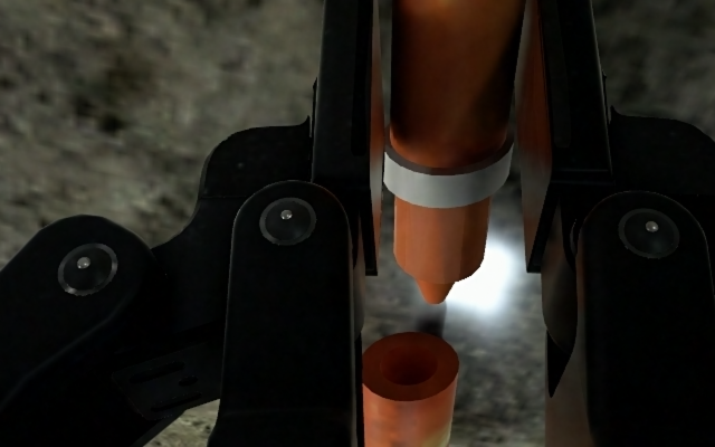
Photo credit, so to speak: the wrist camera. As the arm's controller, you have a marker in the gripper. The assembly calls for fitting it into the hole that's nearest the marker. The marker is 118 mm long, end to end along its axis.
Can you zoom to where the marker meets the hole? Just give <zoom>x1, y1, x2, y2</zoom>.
<zoom>250, 110, 560, 420</zoom>
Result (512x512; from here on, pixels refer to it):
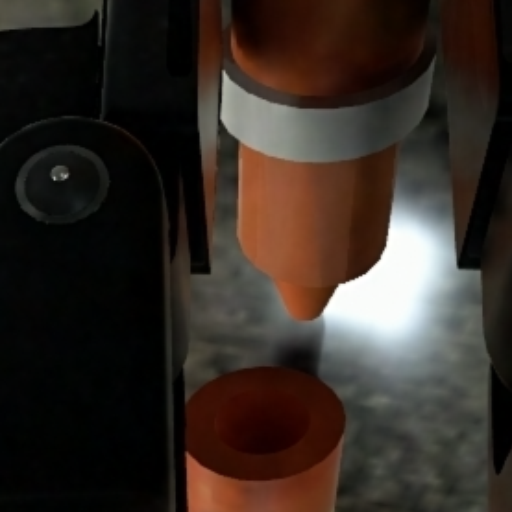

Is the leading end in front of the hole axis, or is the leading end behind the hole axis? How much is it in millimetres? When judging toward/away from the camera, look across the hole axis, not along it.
behind, 3 mm

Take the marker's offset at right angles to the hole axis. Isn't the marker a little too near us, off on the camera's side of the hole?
No

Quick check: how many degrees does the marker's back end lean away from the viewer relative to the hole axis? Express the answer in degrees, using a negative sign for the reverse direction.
-8.0

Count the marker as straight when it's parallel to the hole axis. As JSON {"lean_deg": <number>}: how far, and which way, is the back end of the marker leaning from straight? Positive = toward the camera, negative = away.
{"lean_deg": 8.0}
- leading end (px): (305, 307)
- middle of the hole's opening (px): (262, 421)
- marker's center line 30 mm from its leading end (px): (322, 94)
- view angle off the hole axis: 44.7°
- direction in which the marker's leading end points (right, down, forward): [0.02, 0.73, 0.68]
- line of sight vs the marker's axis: 41.8°
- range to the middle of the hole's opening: 14.8 cm
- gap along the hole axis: 15 mm
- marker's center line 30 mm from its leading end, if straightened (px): (324, 70)
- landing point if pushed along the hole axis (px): (297, 407)
